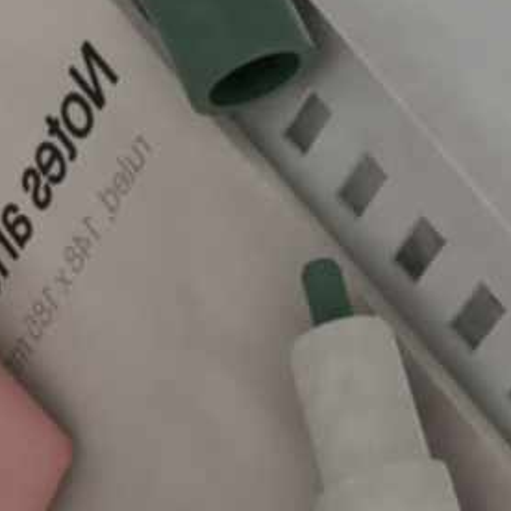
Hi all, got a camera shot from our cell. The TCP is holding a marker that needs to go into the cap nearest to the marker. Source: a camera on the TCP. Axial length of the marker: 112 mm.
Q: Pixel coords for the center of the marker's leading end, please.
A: (317, 261)
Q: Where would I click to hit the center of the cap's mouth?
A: (255, 79)
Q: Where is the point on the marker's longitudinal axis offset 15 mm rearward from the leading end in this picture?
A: (358, 404)
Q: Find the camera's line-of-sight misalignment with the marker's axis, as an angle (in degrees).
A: 65
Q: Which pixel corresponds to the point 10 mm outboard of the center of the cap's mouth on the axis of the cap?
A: (296, 163)
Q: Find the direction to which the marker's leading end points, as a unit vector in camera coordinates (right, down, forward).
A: [-0.30, -0.86, 0.42]
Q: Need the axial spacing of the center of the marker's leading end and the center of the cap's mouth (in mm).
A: 21.5
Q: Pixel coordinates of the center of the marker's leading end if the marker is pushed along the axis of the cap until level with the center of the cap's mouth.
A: (224, 70)
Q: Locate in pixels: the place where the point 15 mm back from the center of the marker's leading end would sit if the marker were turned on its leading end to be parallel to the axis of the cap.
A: (386, 401)
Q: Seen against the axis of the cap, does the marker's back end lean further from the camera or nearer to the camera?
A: Nearer
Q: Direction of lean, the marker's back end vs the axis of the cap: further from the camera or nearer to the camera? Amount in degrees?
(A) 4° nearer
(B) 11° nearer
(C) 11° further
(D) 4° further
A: B
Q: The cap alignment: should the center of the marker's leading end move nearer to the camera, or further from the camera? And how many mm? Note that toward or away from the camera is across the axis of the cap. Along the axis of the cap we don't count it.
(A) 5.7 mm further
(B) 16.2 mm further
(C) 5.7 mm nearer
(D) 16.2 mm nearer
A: A
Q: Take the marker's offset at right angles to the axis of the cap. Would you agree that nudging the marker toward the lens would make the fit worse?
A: Yes
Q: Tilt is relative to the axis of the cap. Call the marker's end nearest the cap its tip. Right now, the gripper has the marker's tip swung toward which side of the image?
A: Right
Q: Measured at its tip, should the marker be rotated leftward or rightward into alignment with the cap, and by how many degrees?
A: Leftward, 9°
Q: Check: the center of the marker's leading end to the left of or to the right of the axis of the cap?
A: Left
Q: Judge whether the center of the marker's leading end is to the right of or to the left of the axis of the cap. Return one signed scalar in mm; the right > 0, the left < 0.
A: -2.4
